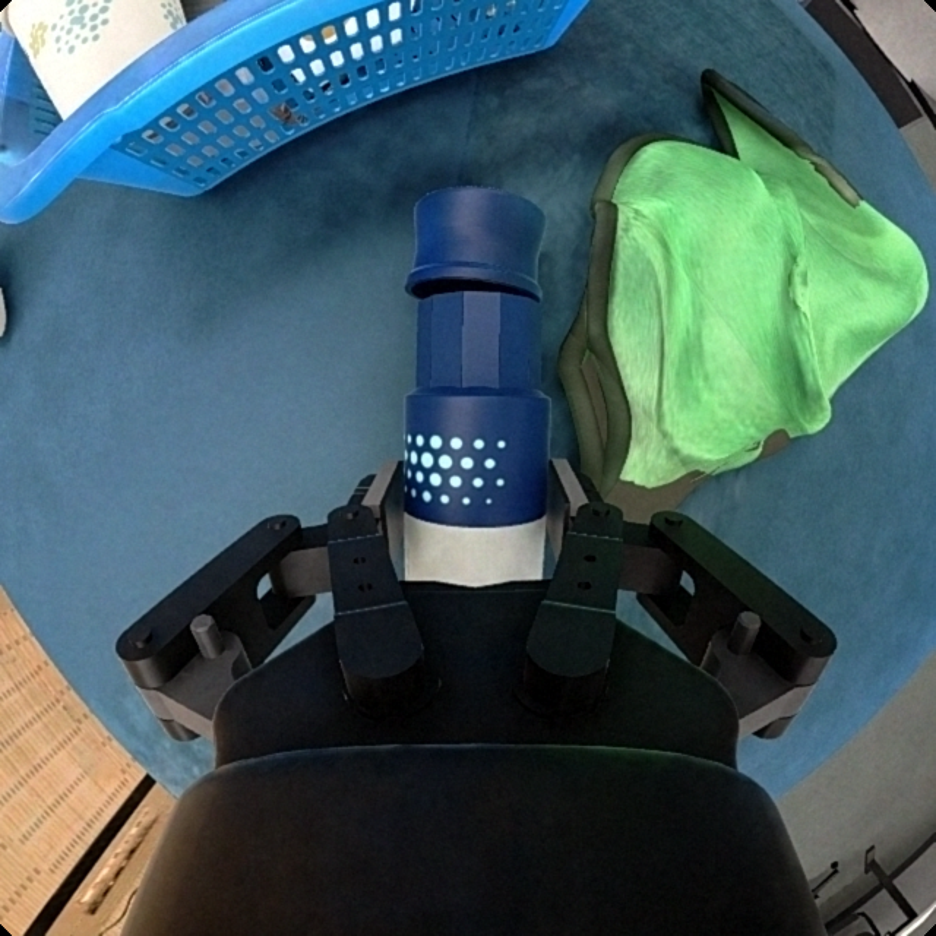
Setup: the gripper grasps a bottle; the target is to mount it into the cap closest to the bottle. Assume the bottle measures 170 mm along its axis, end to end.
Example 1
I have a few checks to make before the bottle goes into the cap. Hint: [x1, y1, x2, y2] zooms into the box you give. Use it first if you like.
[290, 190, 750, 650]
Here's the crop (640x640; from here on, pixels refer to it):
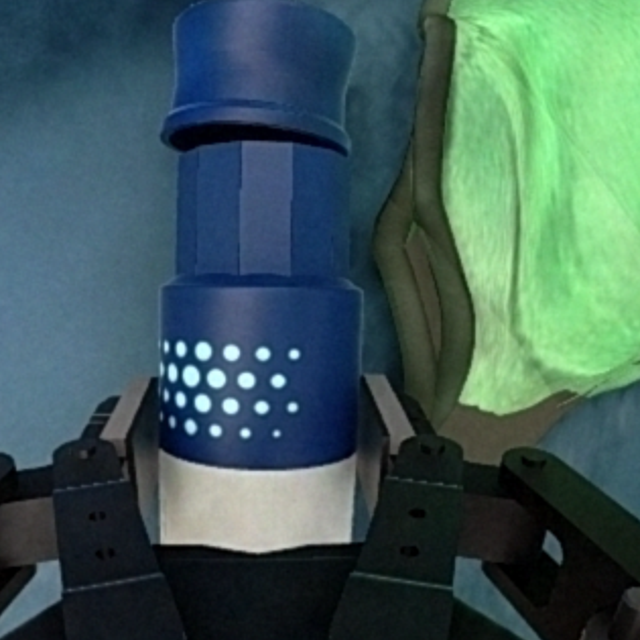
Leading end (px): (263, 160)
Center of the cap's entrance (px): (254, 148)
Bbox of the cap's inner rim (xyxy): [168, 124, 340, 167]
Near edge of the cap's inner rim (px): (255, 125)
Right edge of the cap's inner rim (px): (340, 158)
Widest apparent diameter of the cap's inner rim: 173 px
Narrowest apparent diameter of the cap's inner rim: 39 px
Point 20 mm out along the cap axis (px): (246, 225)
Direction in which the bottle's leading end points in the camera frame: [0.02, -0.99, -0.15]
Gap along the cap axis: 4 mm
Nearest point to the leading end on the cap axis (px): (252, 164)
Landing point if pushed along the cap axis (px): (265, 144)
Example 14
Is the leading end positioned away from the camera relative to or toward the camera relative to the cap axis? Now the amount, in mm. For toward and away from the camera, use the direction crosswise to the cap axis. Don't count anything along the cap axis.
Hard to tell from this view: somewhere between 7 mm toward and 3 mm away. I'd look again from closer, or from another side.
